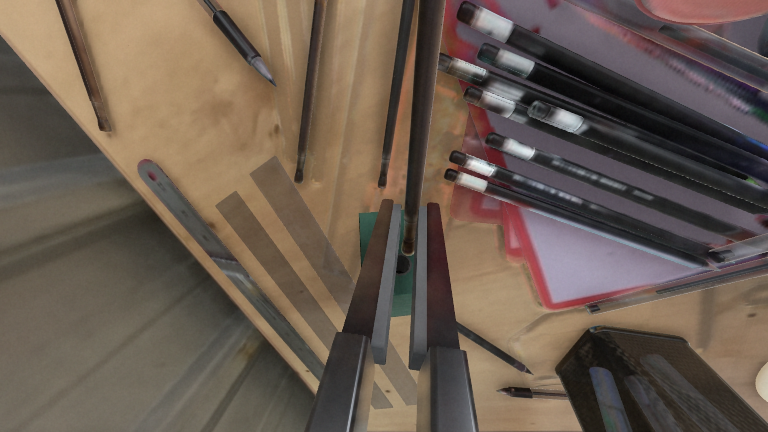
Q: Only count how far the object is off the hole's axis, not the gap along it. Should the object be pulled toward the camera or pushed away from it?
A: pulled

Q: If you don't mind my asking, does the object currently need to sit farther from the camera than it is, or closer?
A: closer

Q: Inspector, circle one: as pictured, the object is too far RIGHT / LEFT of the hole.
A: Right

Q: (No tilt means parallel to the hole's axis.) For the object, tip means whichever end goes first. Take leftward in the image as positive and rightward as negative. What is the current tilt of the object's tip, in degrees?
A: -2°

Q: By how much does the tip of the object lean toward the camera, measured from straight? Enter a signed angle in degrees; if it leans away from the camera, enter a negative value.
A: 11°
